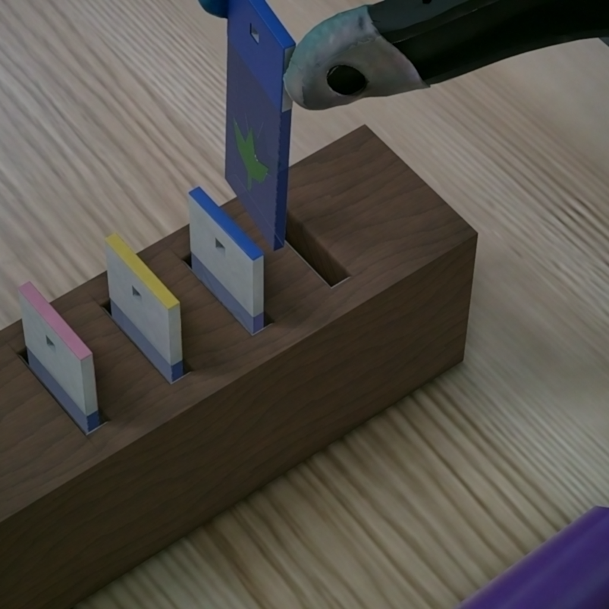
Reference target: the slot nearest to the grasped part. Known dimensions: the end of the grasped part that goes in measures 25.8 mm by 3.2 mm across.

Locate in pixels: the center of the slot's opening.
(305, 244)
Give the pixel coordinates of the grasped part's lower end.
(254, 212)
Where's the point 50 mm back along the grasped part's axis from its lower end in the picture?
(259, 82)
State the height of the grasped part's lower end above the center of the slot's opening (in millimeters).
3 mm
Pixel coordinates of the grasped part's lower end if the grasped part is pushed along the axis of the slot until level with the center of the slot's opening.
(254, 221)
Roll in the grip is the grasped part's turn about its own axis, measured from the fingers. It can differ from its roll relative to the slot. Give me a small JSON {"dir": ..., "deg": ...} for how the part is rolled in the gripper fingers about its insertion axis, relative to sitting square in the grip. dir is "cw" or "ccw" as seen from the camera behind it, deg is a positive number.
{"dir": "cw", "deg": 7}
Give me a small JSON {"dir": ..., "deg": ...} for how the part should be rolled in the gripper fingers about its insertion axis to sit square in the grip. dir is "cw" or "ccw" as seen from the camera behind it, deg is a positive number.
{"dir": "ccw", "deg": 7}
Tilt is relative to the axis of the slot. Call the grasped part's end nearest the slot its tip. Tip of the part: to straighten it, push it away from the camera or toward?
Toward
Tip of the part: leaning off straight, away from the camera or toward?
Away
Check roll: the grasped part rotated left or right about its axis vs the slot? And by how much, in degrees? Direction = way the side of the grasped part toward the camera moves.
left, 8°
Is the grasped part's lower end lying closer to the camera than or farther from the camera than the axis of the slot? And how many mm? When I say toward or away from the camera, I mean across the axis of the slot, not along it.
farther, 7 mm
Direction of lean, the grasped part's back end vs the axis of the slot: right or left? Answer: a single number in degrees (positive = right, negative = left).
2
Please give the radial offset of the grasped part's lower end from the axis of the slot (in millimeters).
15 mm
